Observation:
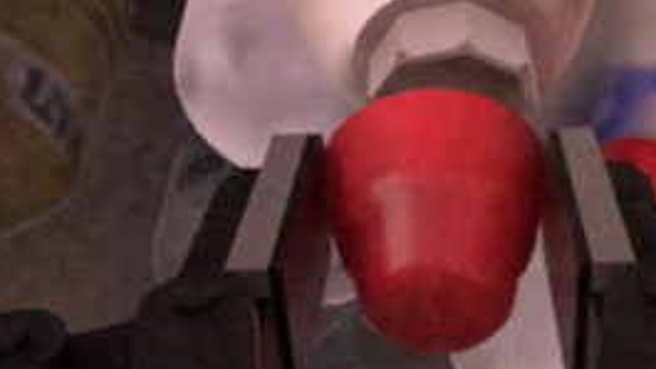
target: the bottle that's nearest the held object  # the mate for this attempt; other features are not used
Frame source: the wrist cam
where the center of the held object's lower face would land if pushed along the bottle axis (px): (434, 111)
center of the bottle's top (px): (455, 112)

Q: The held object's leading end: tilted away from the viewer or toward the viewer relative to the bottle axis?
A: away

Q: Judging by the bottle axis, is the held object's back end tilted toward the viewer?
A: yes
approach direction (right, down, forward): [-0.02, -0.75, 0.67]
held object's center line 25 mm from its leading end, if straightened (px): (435, 307)

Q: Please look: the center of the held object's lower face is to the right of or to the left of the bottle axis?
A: left

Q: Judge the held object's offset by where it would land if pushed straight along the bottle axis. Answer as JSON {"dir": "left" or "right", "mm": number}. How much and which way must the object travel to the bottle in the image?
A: {"dir": "right", "mm": 3.3}
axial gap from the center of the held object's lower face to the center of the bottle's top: 13.4 mm

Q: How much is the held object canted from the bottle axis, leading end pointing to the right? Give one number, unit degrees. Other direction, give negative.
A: 0
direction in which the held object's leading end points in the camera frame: [-0.03, -0.69, 0.73]
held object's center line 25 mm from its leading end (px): (436, 298)
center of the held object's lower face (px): (435, 172)
